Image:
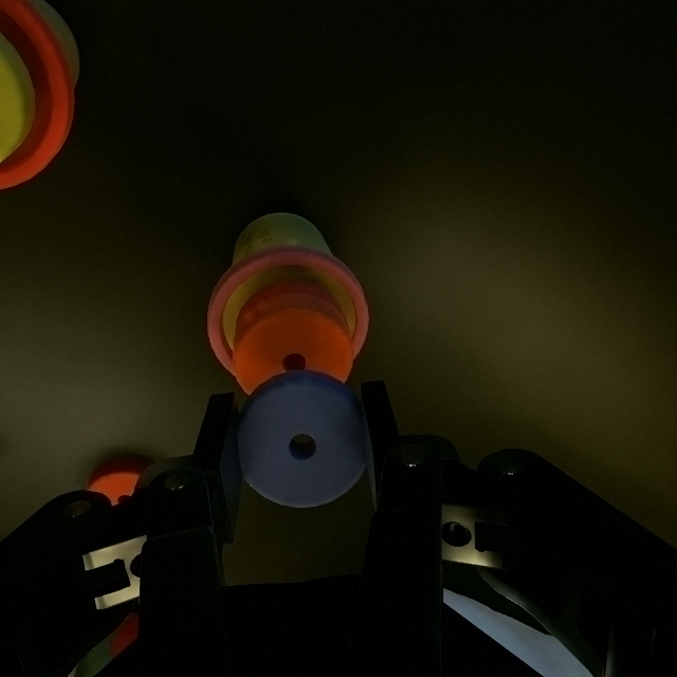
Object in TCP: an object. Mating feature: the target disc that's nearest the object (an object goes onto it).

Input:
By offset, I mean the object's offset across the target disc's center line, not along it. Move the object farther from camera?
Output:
No
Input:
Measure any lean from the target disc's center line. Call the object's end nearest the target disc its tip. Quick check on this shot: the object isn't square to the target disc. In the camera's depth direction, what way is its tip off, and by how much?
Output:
Away from the camera, 19°
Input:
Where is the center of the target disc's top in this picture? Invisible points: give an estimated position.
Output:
[294, 363]
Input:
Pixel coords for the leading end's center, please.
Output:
[302, 431]
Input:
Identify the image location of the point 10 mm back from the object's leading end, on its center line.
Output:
[302, 445]
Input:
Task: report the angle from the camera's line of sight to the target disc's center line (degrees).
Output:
35°
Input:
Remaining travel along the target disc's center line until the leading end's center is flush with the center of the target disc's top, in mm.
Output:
21 mm
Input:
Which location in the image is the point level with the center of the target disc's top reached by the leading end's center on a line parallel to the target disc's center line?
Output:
[296, 387]
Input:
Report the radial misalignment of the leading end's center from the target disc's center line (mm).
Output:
9 mm
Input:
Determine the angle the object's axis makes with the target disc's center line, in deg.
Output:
20°
